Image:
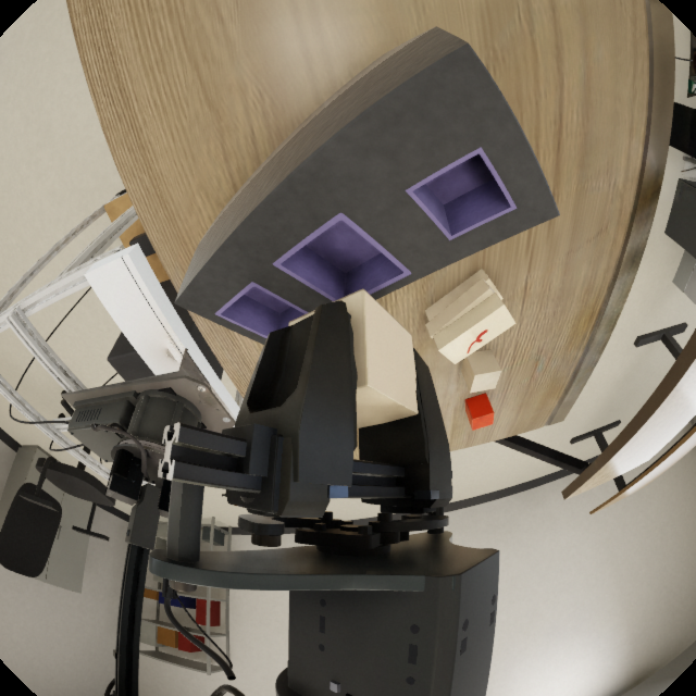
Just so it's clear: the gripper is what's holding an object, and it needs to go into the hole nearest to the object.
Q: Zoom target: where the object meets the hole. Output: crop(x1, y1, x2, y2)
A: crop(230, 160, 510, 440)
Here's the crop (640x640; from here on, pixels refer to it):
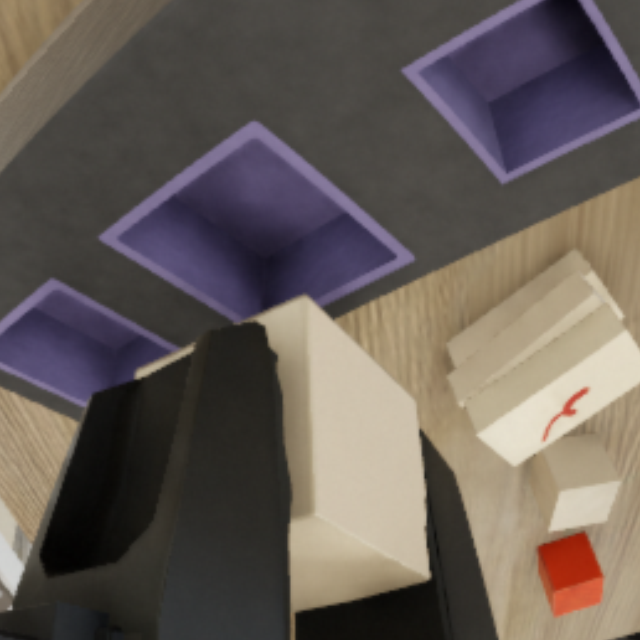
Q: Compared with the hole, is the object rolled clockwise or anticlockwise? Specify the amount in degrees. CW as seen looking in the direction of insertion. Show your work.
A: Across its leading end, its midline runs from [203, 411] to [367, 347]
Matched to the hole, that would run from [212, 416] to [358, 340]
So it's rolled about 8° clockwise
Final answer: clockwise, 8°
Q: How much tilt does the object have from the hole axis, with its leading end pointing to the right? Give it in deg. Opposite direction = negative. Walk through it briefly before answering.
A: Leading end at [280, 381]
10 mm back along its center line: [280, 443]
If it were straight, that would be at [277, 444]
The difference has a component of 3.5 px to the right
At about 7.35 px/mm, that's 3.5 / 7.35 = 0.5 mm
Its rear end leans asin(0.5 / 10) = 3° that way, so its leading end points to the left
Final answer: -3
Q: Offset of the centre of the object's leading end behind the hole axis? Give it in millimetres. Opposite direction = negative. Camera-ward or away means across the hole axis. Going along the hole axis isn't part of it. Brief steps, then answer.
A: Leading end at [280, 381], hole at [257, 245]
Gap along the axis ≈ 25.9 mm
Pushed straight in, it lands at [285, 245]
Its miss has a component of 1.5 px toward the viewer
Scale that way ≈ 4.07 px/mm
Offset = 1.5 / 4.07 = 0.4 mm
Final answer: -0.4
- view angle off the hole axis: 48°
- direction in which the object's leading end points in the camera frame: [-0.01, -0.87, 0.49]
